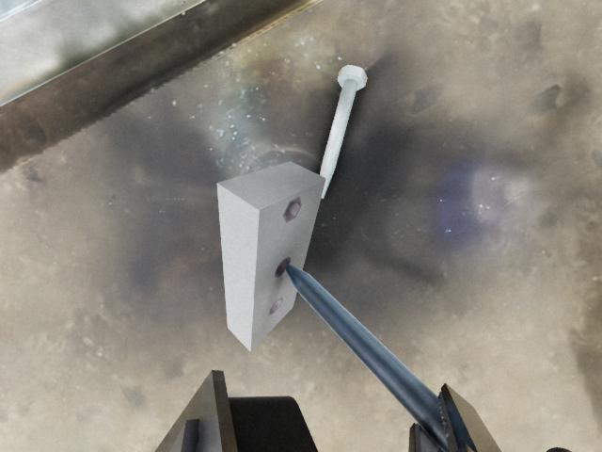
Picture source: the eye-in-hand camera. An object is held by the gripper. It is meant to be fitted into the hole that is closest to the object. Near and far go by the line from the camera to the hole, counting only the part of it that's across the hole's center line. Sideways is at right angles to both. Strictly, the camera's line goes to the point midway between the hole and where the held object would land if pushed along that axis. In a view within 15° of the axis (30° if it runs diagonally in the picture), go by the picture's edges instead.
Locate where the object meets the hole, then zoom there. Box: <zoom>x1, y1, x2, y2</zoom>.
<zoom>240, 200, 340, 300</zoom>
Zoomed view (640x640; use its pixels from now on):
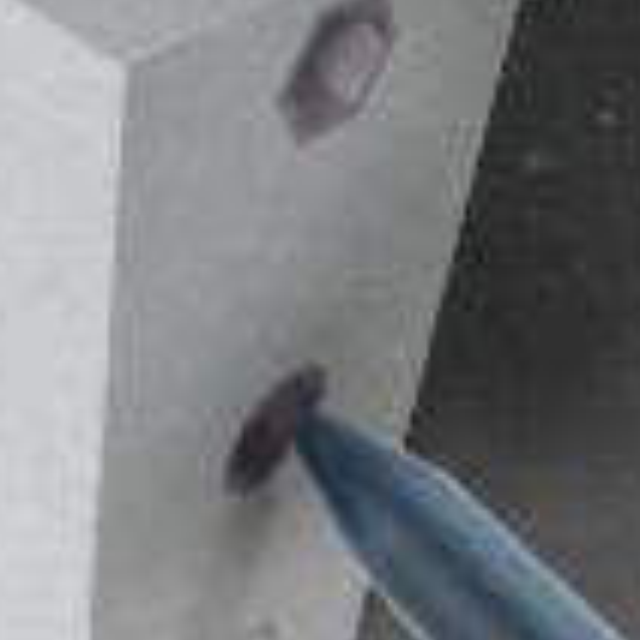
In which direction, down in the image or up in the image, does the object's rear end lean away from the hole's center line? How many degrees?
7° down
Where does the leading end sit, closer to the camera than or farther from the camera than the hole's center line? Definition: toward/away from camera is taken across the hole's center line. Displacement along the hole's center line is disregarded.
closer
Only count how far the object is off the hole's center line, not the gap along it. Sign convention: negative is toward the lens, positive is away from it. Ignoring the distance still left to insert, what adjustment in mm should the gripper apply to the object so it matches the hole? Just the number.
4
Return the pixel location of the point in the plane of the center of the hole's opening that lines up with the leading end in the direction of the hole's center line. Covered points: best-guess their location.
(279, 404)
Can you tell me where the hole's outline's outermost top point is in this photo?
(314, 378)
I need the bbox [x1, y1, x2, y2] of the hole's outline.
[230, 376, 318, 484]
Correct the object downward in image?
Yes
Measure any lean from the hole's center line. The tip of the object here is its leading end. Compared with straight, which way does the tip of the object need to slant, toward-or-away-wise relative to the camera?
Toward the camera
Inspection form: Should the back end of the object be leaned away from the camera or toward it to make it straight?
The back end should be leaned 15° away from the camera.
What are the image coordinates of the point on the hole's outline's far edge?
(294, 444)
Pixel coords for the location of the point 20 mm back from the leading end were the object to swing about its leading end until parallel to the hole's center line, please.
(432, 517)
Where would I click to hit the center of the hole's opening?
(275, 430)
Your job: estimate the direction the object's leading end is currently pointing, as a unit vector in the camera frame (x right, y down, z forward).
[-0.61, -0.46, 0.64]
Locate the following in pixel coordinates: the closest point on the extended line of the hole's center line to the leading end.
(301, 449)
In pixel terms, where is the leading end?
(305, 423)
